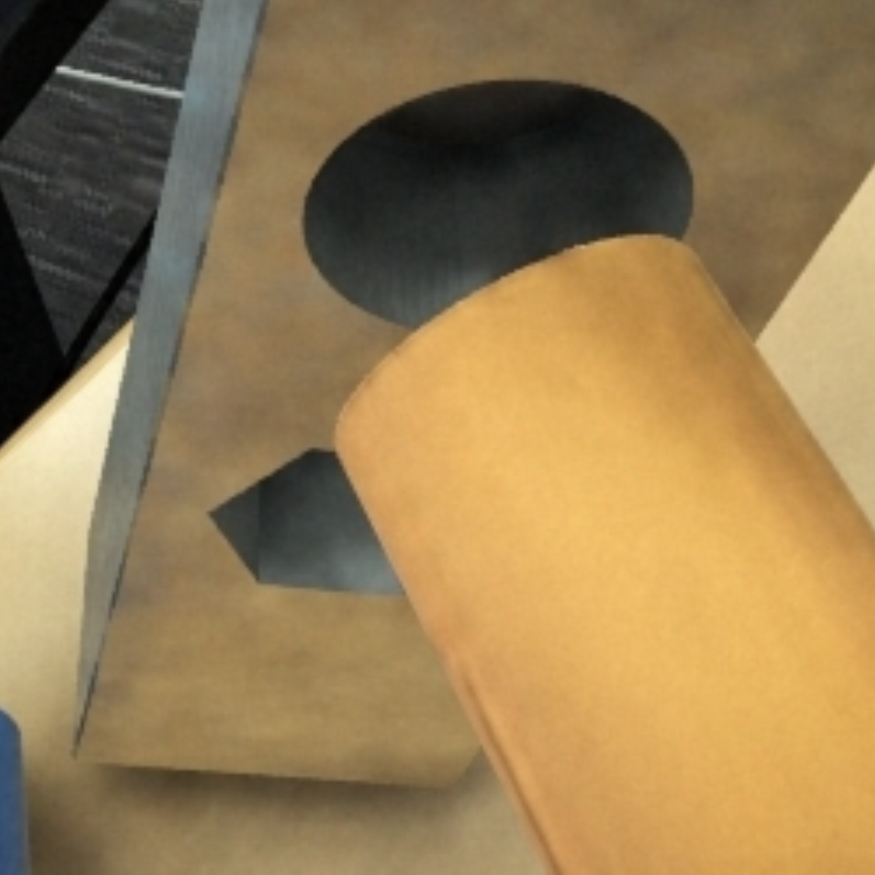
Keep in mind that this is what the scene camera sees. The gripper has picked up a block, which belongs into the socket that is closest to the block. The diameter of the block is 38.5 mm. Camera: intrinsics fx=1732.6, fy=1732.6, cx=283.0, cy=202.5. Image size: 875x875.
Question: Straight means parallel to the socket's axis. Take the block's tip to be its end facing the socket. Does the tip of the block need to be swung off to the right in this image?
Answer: Yes.

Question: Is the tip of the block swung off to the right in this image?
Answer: No.

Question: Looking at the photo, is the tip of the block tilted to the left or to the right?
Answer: To the left.

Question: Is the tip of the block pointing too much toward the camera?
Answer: Yes
